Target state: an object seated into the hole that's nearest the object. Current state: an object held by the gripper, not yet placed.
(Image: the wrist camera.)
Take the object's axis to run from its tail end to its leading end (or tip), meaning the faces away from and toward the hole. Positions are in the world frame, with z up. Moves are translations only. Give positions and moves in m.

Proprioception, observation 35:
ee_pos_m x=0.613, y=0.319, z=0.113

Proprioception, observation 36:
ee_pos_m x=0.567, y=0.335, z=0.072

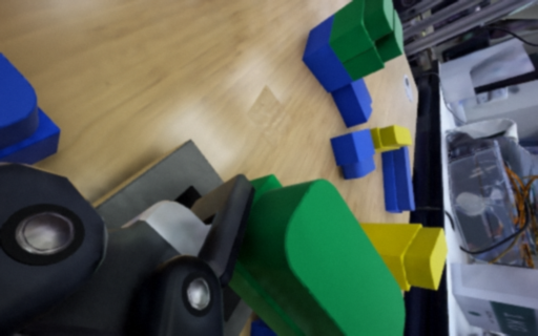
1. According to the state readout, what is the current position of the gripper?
x=0.567, y=0.335, z=0.072

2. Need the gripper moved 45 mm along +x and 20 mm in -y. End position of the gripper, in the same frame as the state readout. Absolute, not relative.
x=0.612, y=0.315, z=0.072
